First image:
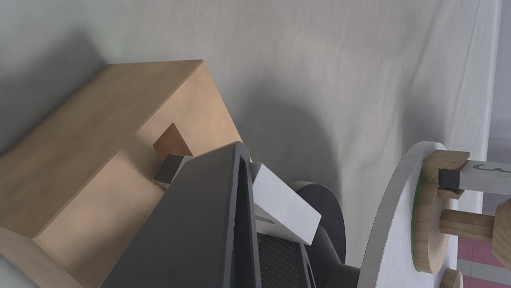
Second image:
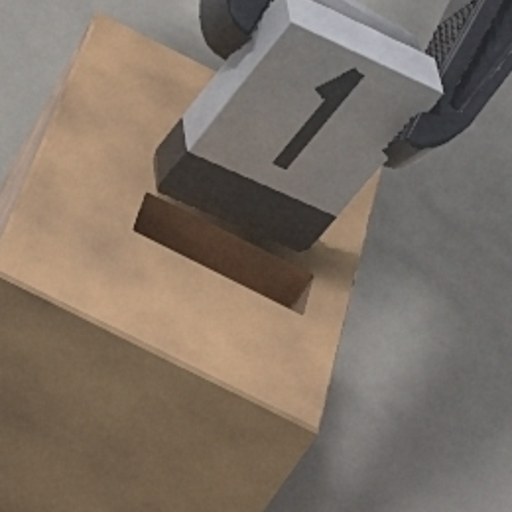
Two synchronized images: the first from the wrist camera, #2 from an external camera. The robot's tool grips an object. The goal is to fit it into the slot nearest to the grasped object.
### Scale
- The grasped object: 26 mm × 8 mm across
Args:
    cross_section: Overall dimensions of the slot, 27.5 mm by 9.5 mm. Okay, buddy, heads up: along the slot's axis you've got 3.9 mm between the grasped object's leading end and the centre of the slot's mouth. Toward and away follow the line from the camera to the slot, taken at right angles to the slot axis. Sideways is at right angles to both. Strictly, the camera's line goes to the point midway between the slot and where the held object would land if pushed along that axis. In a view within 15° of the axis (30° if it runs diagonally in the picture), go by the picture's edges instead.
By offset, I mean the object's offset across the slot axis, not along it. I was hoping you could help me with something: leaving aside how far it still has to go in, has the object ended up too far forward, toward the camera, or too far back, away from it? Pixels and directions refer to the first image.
forward

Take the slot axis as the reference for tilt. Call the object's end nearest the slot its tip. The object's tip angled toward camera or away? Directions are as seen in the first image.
away

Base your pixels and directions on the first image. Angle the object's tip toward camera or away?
toward

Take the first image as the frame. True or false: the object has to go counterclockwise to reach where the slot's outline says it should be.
False.

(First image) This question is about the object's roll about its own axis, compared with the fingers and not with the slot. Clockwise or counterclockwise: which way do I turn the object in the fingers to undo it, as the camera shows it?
clockwise

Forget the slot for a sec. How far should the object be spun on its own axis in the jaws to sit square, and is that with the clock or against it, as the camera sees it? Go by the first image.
18 degrees with the clock

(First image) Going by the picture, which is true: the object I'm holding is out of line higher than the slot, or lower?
lower

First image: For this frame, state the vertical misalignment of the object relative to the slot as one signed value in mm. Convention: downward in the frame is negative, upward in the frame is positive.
-5 mm

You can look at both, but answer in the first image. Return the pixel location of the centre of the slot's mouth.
(185,169)

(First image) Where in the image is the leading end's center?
(190,189)

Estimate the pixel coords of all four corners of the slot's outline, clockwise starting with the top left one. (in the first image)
(173,121), (213,189), (196,213), (152,145)

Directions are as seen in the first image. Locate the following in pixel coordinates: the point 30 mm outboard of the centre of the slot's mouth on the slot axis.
(274,182)

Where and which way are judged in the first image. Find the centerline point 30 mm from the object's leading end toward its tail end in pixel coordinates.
(271,204)

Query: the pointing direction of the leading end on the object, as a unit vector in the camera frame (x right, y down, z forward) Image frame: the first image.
[-0.72, -0.04, 0.69]

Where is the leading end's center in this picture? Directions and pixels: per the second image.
(226,208)

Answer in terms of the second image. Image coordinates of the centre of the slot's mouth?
(224,253)

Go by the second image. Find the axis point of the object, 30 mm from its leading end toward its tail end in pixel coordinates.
(344,65)

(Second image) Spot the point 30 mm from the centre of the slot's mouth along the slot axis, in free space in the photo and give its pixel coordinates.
(316,108)

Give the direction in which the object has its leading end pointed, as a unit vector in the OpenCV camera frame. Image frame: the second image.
[-0.55, 0.68, 0.49]

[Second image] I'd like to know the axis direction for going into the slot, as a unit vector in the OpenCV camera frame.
[-0.42, 0.70, 0.58]

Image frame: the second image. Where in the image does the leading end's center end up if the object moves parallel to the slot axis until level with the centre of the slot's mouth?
(214,226)

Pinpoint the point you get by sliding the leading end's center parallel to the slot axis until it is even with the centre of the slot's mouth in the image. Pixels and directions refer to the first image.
(180,187)
